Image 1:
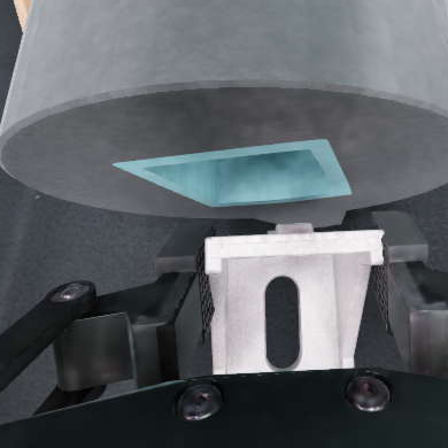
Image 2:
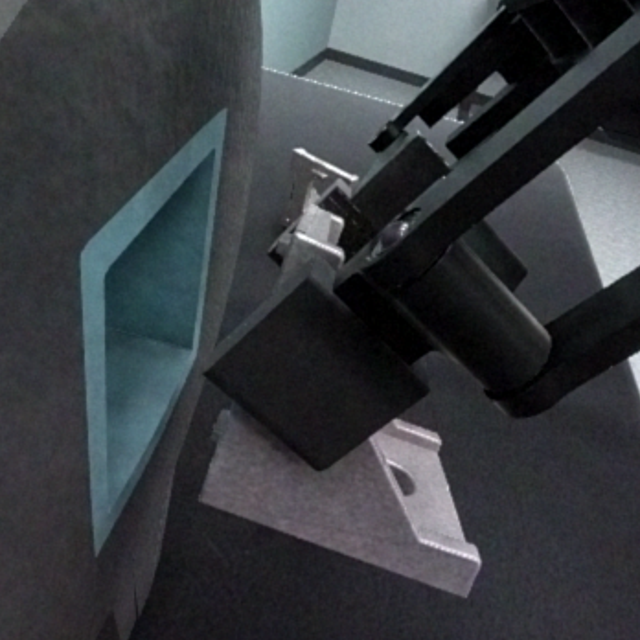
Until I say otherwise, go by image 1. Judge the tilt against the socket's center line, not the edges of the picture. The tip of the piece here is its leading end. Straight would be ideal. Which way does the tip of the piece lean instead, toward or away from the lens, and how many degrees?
Toward the lens, 5.8°
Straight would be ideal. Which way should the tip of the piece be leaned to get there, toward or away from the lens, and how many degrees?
Away from the lens, 5.8°
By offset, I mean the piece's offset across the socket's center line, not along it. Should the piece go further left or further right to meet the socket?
left
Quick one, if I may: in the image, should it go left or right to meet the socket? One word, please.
left
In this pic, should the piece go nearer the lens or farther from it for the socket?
Nearer
